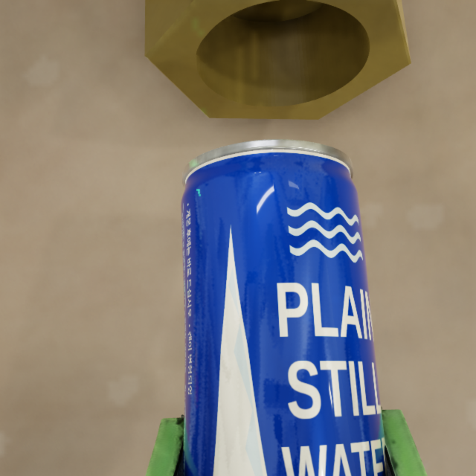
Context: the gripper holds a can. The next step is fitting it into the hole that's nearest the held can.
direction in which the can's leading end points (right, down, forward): [-0.03, -0.96, 0.29]
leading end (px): [266, 175]

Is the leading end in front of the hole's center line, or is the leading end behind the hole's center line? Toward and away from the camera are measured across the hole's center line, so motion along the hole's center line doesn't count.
behind

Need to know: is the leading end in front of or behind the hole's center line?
behind
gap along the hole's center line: 36.9 mm
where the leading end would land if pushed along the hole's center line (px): [260, 70]
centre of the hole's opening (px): [281, 61]
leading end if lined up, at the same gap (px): [289, 168]
